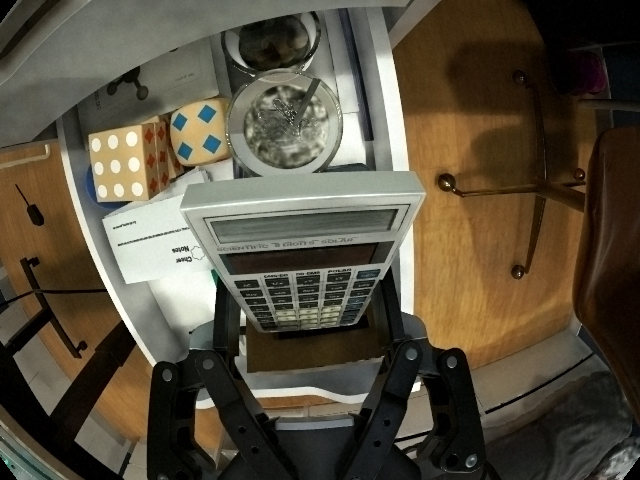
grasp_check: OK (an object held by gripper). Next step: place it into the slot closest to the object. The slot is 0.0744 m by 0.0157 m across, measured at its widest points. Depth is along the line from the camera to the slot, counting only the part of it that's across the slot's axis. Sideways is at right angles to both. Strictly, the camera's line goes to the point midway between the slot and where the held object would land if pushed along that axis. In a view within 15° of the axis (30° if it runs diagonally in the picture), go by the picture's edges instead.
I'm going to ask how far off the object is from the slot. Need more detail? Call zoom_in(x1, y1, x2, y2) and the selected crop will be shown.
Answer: zoom_in(170, 120, 470, 420)
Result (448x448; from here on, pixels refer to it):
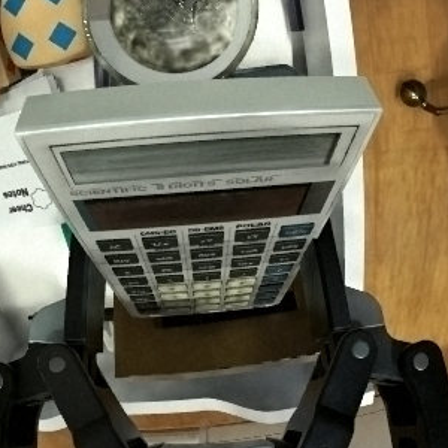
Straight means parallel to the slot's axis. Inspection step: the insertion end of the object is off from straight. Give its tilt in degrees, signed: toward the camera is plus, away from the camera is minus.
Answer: -4°
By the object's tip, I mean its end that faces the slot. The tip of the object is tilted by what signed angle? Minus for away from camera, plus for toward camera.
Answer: -4°
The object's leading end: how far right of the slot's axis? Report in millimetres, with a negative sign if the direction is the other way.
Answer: -7.6
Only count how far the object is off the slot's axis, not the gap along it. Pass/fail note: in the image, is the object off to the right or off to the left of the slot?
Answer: Off to the left
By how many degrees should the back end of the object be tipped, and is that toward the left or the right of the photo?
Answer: 8°, toward the left.
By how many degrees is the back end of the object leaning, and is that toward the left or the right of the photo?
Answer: 8°, toward the right.
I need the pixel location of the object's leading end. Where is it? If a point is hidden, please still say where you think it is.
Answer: (205, 302)
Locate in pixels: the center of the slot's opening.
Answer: (224, 306)
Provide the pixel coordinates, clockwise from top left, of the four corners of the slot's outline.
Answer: (152, 300), (295, 279), (301, 308), (153, 329)
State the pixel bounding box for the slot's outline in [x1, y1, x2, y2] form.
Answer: [152, 279, 301, 329]
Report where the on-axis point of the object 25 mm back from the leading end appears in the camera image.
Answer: (204, 286)
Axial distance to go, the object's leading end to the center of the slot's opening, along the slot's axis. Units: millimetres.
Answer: Unclear at this size: probably 0 to 18 mm. A closer look would help.
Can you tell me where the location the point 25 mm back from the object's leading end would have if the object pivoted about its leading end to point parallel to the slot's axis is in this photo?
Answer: (195, 286)
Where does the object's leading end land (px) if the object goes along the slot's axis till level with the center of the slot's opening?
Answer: (208, 307)
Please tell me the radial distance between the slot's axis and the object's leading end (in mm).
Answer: 8.3
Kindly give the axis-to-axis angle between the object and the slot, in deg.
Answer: 9
